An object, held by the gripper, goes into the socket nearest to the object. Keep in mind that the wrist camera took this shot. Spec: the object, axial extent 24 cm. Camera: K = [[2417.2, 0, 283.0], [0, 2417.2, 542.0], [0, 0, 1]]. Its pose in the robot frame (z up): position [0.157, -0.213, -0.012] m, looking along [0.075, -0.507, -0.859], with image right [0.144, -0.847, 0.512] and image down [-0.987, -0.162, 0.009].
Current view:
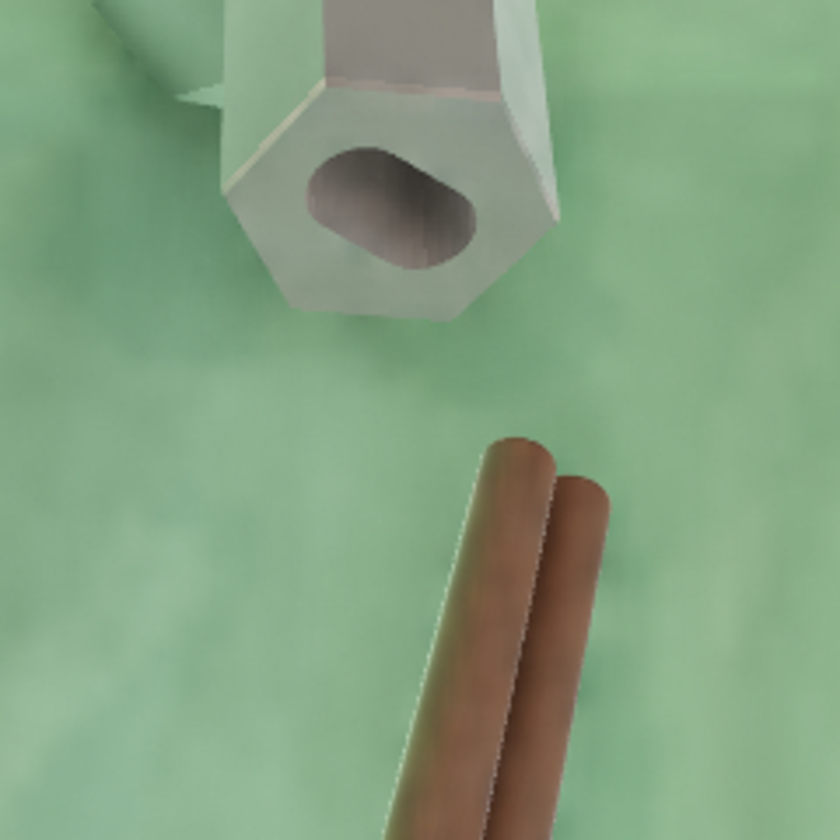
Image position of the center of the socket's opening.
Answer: [391, 209]
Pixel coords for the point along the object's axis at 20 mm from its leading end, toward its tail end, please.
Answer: [478, 791]
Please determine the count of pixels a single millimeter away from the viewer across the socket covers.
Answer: 13.8
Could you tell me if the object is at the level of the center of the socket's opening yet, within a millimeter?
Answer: no
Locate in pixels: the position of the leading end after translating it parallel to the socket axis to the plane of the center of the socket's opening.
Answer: [528, 273]
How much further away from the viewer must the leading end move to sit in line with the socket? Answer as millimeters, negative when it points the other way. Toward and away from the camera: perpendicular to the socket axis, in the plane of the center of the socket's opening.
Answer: -5.6
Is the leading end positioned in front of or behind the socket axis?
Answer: behind
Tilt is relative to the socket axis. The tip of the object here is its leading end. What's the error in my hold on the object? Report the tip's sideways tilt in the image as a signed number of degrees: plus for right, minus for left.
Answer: 14°
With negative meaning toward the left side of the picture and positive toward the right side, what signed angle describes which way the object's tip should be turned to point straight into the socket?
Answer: -14°
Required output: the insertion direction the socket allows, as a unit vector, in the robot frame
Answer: [0.79, -0.21, -0.57]
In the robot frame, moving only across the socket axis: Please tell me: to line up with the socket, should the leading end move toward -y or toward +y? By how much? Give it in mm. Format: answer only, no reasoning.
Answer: +y, 9.0 mm
